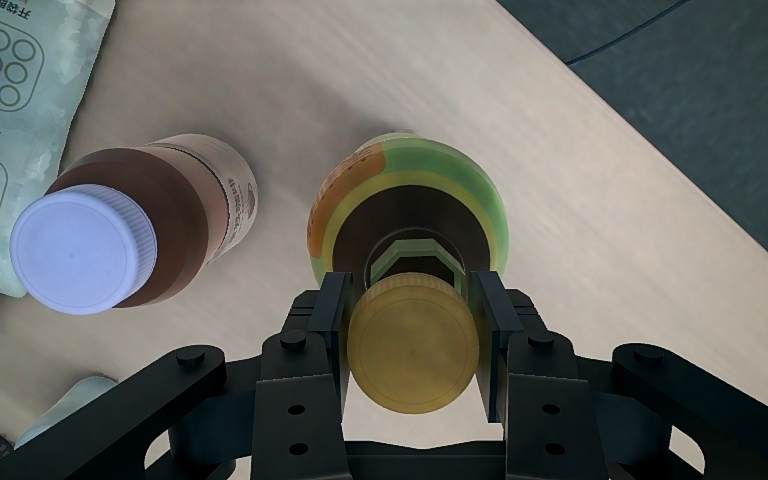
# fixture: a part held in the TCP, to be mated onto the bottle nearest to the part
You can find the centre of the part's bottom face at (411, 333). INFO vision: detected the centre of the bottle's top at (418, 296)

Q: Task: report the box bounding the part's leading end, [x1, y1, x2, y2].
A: [348, 271, 474, 394]
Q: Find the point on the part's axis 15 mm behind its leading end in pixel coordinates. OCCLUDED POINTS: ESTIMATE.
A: (413, 350)
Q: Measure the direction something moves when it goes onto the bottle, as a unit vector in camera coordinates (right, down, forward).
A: [-0.01, -0.23, 0.97]
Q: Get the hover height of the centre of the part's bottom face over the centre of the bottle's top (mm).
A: 5.2 mm
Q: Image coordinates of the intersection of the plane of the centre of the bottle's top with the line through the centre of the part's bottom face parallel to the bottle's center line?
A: (410, 326)
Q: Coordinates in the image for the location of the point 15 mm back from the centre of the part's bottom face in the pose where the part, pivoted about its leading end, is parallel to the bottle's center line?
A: (415, 358)
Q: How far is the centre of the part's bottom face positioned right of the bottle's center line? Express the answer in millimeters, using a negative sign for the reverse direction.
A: -3.4
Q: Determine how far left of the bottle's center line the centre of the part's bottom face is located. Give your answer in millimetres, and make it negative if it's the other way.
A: 3.4
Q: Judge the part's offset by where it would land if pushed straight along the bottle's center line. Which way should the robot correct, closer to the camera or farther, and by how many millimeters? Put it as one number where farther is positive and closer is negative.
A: -7.6 mm
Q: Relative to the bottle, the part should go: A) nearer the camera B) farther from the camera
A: A
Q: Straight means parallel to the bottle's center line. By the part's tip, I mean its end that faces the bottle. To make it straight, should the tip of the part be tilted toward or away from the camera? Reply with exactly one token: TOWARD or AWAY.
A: TOWARD
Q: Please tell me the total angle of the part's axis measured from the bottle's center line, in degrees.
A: 8°
